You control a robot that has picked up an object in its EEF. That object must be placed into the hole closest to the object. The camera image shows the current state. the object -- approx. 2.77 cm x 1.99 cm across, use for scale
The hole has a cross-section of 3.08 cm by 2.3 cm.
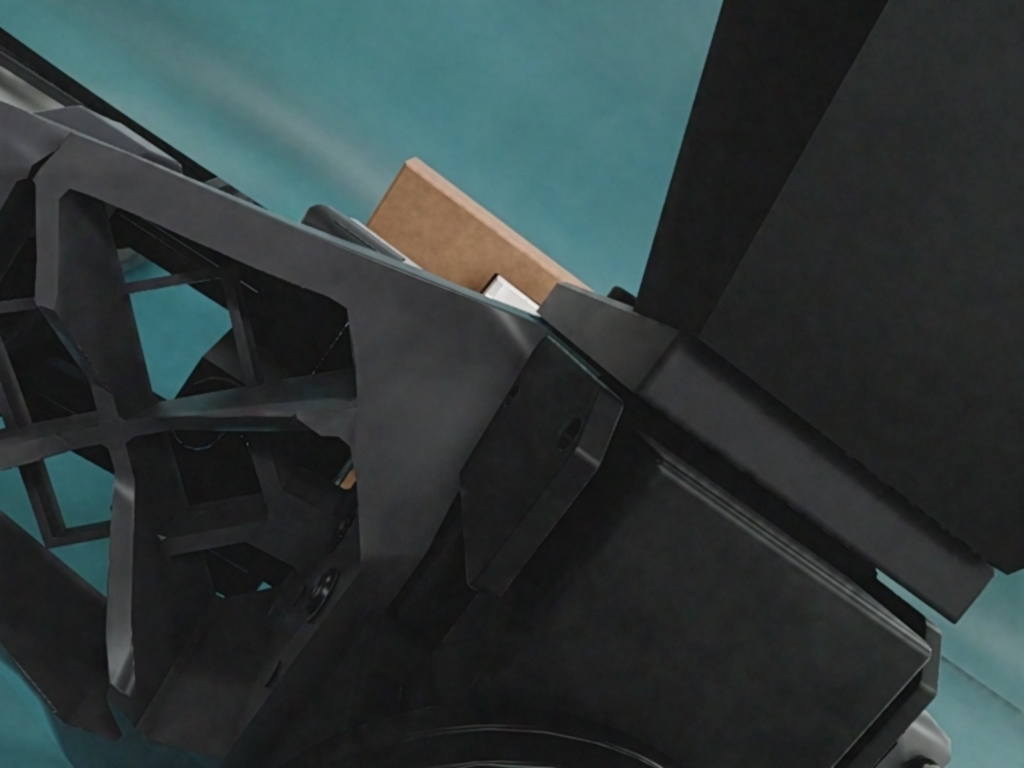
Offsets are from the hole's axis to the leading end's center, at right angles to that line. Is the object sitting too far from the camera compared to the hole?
No

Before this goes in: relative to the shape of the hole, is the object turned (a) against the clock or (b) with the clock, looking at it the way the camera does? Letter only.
b
